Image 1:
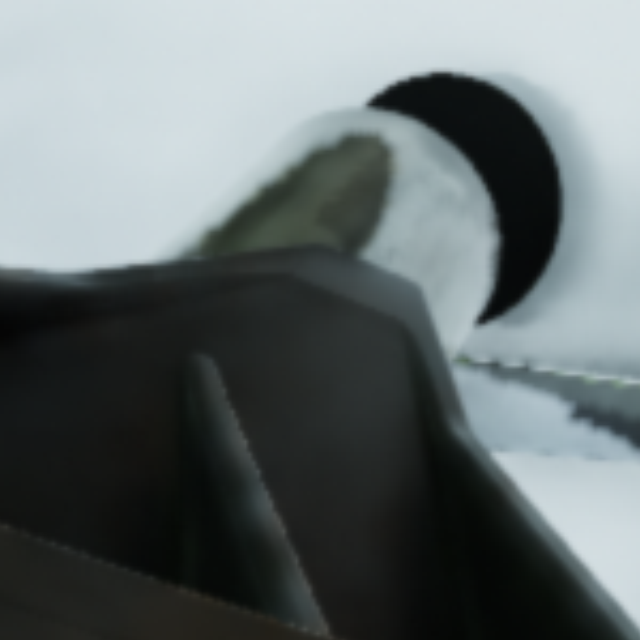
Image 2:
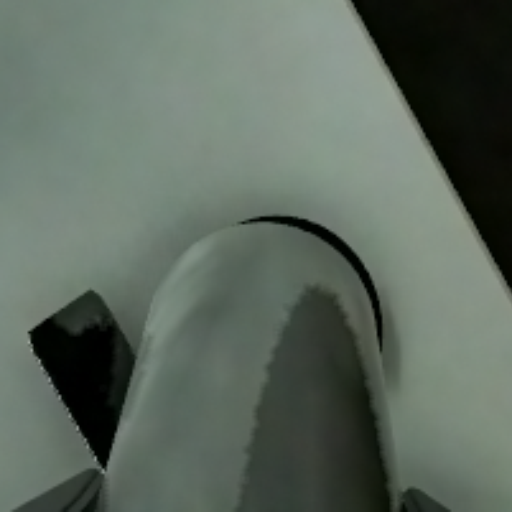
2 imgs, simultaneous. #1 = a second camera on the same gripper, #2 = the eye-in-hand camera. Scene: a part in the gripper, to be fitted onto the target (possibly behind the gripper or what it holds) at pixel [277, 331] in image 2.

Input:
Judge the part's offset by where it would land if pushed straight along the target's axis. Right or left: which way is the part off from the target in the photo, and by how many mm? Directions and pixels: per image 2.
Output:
Left, 4.8 mm
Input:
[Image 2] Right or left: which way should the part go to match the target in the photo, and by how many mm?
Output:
Right, 4.8 mm
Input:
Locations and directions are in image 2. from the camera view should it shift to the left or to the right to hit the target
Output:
to the right
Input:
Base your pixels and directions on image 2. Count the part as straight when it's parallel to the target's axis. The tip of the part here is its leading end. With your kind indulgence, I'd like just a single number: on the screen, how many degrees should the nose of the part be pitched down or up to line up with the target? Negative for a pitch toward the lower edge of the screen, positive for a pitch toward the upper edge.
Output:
-18°
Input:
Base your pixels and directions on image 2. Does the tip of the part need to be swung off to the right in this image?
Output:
No.
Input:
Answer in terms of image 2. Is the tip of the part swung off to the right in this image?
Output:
Yes.
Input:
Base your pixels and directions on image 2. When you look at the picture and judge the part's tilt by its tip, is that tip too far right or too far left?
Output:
The tip is too far right.
